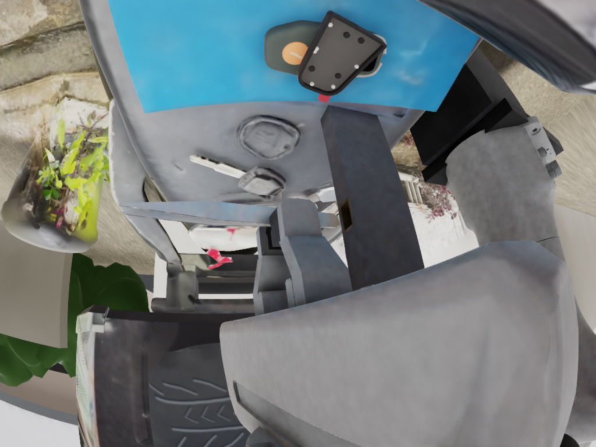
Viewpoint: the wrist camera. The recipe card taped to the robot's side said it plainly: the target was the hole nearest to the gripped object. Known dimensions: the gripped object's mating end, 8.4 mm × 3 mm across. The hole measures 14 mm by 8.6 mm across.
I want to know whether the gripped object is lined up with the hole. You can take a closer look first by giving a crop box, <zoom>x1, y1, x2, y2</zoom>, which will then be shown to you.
<zoom>280, 150, 380, 250</zoom>
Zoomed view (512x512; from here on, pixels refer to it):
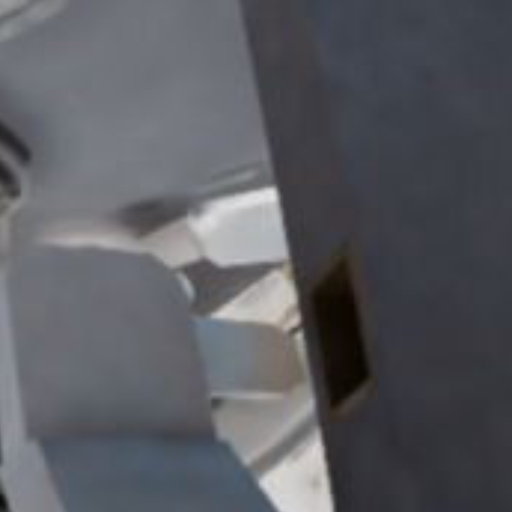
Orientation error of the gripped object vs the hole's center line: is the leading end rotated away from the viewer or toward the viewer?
away
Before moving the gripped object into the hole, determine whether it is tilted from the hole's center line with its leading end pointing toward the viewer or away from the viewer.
away
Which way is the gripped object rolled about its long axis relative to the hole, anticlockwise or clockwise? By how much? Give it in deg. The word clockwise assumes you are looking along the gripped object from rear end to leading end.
clockwise, 2 degrees
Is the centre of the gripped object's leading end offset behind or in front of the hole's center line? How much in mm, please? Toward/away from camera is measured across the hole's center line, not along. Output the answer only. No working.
behind, 5.0 mm
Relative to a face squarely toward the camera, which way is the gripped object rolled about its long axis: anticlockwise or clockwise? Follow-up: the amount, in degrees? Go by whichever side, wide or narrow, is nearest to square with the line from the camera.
anticlockwise, 25 degrees
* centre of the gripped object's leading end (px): (296, 362)
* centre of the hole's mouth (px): (339, 333)
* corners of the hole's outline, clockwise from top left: (345, 255), (370, 377), (332, 411), (310, 293)
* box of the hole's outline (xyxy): [310, 255, 370, 411]
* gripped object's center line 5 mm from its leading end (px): (258, 360)
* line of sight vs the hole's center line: 62 degrees
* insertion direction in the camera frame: [0.95, 0.04, 0.31]
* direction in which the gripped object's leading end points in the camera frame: [0.88, 0.05, 0.47]
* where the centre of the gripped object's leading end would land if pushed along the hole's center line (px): (315, 363)
